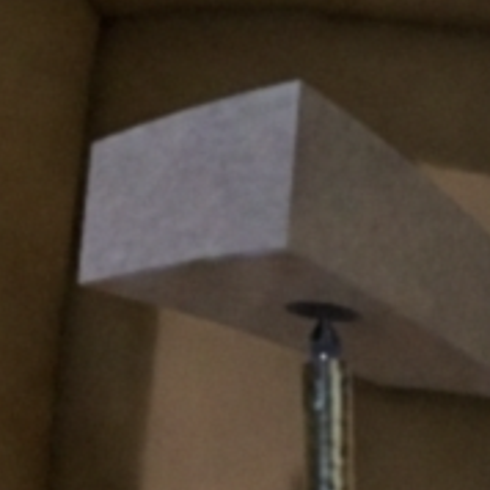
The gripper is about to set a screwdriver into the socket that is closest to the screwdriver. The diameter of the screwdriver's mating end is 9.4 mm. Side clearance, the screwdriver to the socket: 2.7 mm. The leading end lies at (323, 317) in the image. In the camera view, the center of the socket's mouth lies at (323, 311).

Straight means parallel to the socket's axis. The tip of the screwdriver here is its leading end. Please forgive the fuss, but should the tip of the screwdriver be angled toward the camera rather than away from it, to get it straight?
Yes

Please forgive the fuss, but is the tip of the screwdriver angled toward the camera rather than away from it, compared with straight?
No

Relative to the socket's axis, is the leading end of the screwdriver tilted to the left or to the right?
left

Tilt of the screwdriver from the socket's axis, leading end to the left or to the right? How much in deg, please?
left, 6.8°

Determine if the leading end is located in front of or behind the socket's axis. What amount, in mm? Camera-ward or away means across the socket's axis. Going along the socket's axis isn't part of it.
Unclear from this view: probably between 4.0 mm in front and 6.0 mm behind. I'd look again from closer, or from another side.

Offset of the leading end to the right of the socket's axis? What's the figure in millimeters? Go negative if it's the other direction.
+0.2

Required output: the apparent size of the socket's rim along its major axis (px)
78 px

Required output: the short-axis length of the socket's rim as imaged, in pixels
18 px

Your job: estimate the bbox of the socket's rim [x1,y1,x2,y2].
[284, 301, 362, 322]

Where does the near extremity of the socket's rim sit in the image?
(323, 302)

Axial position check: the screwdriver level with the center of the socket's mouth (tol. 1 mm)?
yes

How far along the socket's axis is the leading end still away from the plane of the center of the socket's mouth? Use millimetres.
0.3 mm

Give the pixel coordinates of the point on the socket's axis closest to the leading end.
(322, 313)

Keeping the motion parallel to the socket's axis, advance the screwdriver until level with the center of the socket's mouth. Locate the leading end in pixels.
(323, 315)
